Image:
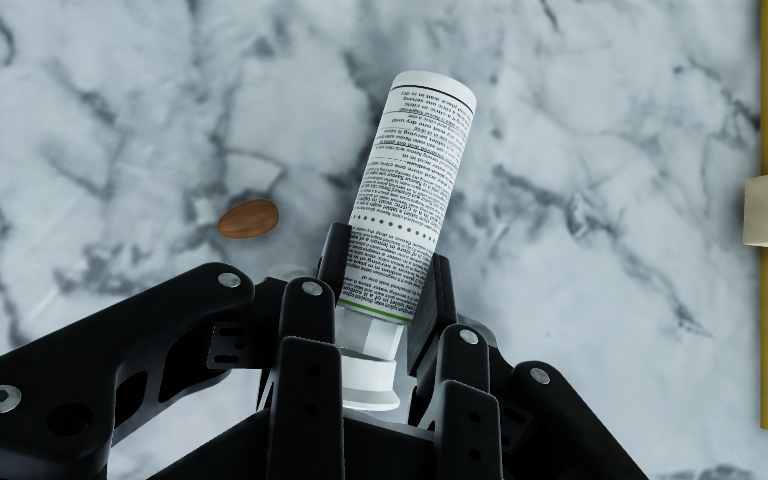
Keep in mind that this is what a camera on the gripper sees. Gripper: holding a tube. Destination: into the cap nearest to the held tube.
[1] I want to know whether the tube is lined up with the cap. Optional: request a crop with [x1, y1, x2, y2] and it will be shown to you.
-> [160, 60, 520, 420]
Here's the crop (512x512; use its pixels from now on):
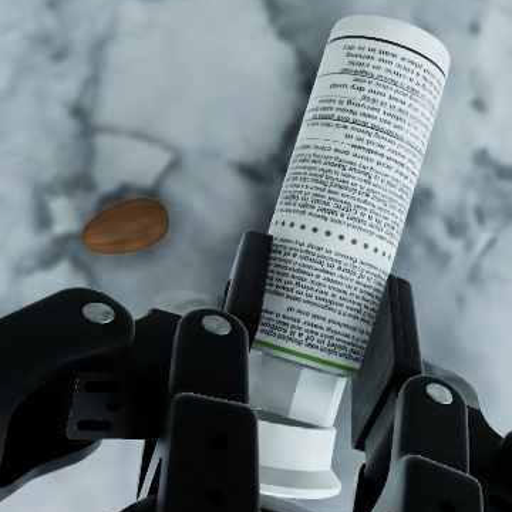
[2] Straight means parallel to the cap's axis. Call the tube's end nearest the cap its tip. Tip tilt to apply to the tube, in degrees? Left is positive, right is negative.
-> -6.0°
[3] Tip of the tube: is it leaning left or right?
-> Left.
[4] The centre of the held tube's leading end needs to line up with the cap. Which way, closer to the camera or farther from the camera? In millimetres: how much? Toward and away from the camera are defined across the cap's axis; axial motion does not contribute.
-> Unclear from this view: probably between 12.0 mm closer and 2.0 mm farther. A closer look or another angle would help.
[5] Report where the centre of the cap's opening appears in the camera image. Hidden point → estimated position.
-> (272, 416)
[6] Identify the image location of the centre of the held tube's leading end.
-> (281, 410)
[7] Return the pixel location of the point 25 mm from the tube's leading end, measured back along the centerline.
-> (314, 302)
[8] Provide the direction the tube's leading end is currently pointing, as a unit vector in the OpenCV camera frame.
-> [-0.29, 0.95, -0.11]
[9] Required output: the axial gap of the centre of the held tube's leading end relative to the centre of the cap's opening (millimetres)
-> 1.6
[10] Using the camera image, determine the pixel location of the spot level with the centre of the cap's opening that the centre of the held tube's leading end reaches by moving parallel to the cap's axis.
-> (280, 418)
